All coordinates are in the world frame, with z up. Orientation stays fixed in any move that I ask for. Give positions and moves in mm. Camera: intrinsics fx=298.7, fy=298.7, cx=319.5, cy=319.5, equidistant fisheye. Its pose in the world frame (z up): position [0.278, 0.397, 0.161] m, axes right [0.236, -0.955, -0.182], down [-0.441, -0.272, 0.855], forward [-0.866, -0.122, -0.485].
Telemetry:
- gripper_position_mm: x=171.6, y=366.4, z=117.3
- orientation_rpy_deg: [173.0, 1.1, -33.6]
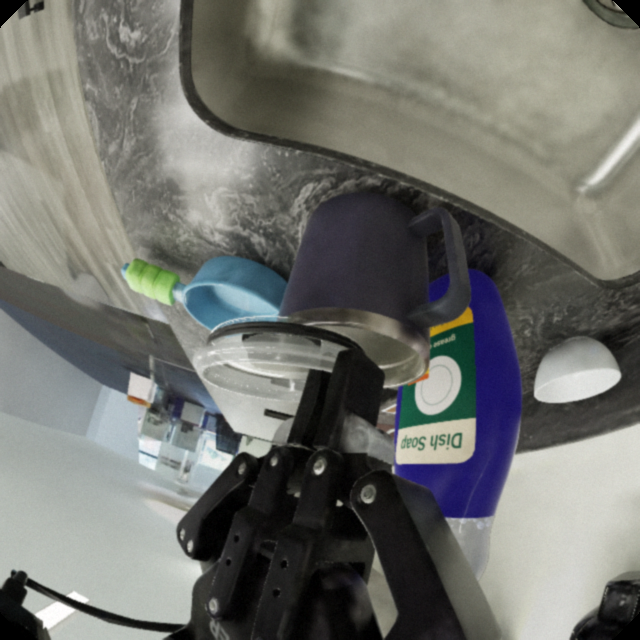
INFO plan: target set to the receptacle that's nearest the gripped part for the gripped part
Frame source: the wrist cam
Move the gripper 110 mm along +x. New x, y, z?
x=281.6, y=366.4, z=117.3
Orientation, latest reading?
[173.0, 1.1, -33.6]
